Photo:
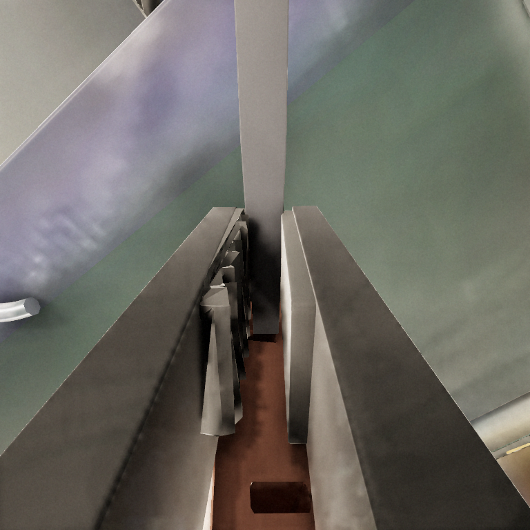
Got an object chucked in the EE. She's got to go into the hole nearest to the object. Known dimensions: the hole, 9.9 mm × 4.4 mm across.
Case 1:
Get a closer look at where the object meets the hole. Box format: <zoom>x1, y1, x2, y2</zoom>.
<zoom>180, 220, 310, 350</zoom>
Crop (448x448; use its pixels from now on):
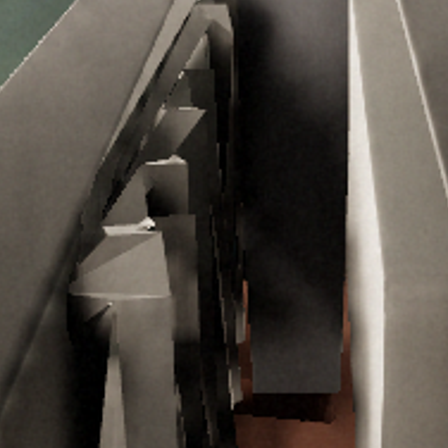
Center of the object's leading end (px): (296, 387)
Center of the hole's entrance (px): (274, 399)
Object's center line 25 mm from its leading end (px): (294, 80)
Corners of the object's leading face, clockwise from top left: (253, 381), (340, 381), (341, 393), (252, 394)
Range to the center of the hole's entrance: 8.4 cm
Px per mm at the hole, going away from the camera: 7.8
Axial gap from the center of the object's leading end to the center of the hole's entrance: 1 mm
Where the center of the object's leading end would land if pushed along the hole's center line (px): (293, 400)
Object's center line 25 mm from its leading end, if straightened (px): (372, 108)

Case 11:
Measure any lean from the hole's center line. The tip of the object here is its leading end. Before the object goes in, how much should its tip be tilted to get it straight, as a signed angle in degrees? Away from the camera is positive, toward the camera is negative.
+12°

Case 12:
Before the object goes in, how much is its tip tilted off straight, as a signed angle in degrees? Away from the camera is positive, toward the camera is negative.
-12°

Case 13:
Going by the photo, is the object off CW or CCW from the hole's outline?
It's off 8° CW.

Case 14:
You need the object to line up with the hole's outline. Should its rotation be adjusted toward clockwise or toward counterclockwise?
It should be adjusted toward counterclockwise.

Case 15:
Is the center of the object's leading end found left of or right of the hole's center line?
Right

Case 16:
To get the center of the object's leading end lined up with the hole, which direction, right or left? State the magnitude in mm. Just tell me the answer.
Left, 2 mm

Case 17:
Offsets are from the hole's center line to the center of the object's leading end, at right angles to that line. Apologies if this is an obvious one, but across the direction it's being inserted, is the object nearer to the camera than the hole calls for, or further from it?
further

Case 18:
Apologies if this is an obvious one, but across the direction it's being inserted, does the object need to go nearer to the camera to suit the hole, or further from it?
nearer
